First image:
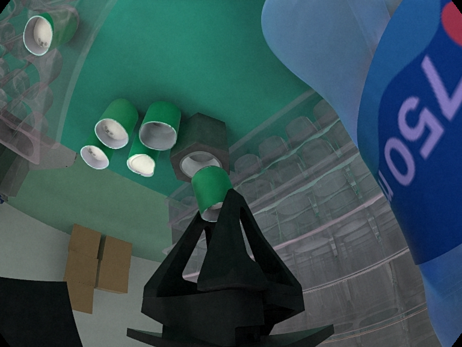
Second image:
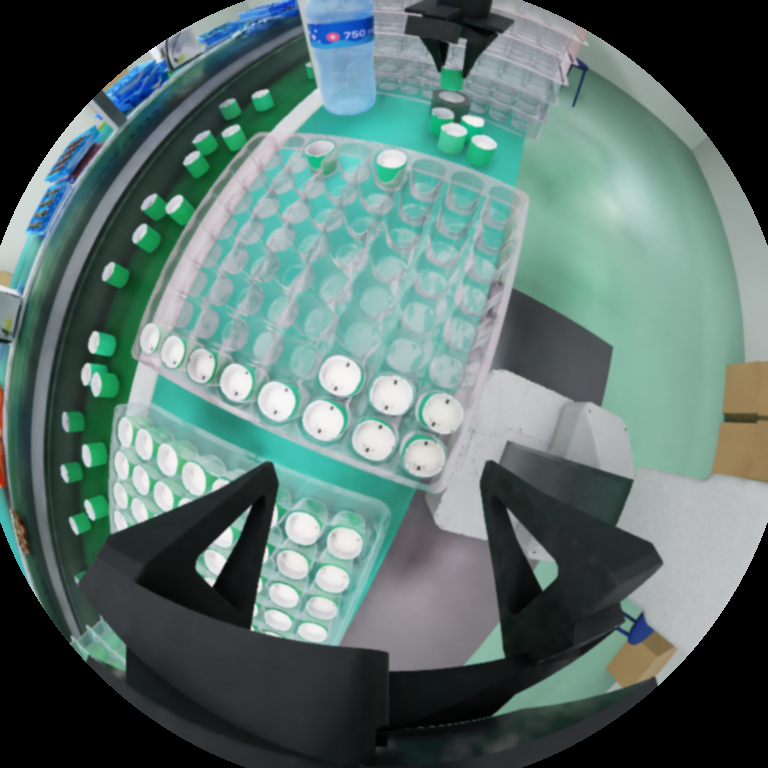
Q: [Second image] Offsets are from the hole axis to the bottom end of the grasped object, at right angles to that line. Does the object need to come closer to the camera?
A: Yes.

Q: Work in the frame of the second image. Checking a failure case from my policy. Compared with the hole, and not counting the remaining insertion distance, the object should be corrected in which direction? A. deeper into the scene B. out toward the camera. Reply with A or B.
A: B

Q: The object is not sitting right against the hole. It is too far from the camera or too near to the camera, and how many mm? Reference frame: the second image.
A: Too far from the camera, by 5.7 mm.

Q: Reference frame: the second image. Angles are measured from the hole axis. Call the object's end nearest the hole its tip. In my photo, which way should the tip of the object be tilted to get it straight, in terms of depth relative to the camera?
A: Away from the camera

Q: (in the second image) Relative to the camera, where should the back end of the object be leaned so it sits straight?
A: Toward the camera

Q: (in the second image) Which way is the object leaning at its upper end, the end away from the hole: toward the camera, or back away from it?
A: Back away from it

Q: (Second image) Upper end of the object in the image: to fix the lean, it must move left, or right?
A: right

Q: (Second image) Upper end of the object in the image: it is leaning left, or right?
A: left

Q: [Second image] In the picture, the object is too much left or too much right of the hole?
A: Too much left

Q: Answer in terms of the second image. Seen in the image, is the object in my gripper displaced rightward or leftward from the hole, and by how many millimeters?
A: Leftward, 2.5 mm
